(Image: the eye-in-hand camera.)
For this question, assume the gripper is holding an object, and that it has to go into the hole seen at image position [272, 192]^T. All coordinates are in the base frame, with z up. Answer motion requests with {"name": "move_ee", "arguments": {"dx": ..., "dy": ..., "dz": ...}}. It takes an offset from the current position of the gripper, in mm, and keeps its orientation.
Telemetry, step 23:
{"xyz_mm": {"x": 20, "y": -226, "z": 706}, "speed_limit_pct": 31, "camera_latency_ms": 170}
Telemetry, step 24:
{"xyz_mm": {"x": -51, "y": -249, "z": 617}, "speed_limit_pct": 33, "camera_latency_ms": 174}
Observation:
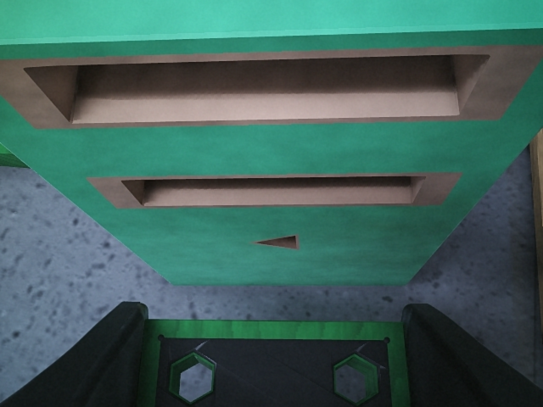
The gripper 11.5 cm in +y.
{"name": "move_ee", "arguments": {"dx": 0, "dy": 115, "dz": 0}}
